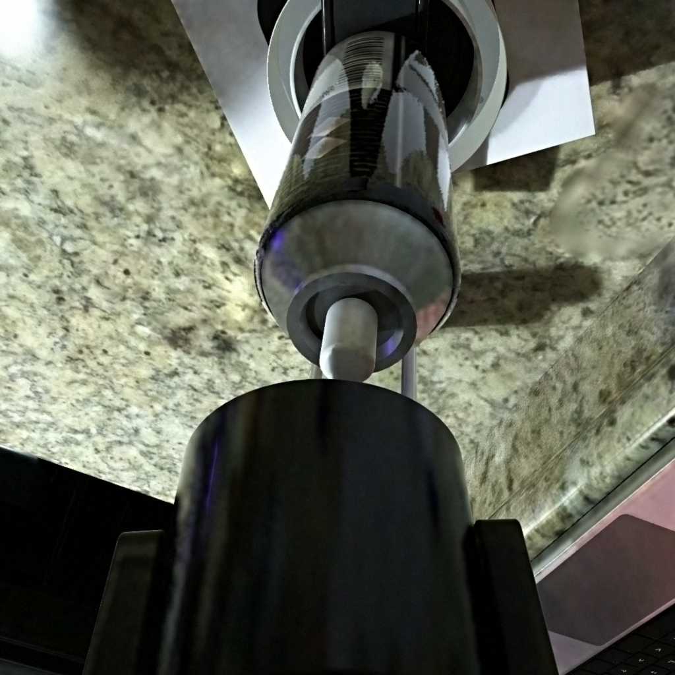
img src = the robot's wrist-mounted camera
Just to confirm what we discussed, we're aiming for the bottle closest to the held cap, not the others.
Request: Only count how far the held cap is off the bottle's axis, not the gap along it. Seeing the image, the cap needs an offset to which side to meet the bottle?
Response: The right
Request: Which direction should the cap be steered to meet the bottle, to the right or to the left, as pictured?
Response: It should be steered to the right.
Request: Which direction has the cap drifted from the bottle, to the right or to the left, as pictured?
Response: It has drifted to the left.
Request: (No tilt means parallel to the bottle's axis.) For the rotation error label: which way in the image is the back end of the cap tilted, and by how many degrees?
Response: Right, 5°
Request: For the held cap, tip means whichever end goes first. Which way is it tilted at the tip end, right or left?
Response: left
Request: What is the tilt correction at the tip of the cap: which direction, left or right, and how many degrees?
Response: Right, 5°
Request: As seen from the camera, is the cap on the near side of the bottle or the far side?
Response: far
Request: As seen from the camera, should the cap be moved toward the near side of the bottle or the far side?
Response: near
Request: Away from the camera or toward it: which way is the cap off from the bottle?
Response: away
